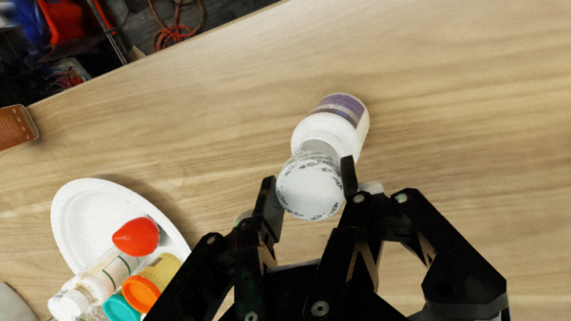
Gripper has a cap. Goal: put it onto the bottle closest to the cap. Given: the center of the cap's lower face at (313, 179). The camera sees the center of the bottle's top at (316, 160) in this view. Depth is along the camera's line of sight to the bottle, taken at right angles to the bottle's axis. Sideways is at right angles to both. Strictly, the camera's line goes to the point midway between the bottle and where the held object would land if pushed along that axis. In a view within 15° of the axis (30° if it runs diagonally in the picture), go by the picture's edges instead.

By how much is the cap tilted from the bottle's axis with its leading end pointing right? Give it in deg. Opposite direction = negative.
-6
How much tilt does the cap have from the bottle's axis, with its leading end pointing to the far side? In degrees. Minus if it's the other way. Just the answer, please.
6
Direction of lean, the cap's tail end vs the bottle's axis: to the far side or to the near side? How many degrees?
Near side, 6°
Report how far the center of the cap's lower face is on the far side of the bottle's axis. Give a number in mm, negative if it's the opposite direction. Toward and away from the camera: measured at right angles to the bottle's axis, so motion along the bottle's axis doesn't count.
9.9
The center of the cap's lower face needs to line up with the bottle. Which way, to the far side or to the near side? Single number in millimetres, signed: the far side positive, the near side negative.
-9.9
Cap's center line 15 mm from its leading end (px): (310, 190)
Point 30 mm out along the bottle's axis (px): (302, 183)
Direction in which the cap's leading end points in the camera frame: [0.18, -0.37, 0.91]
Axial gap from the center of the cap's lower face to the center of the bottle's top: 4.0 mm
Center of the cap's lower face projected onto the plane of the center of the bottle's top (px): (314, 176)
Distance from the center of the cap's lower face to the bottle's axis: 10.7 mm
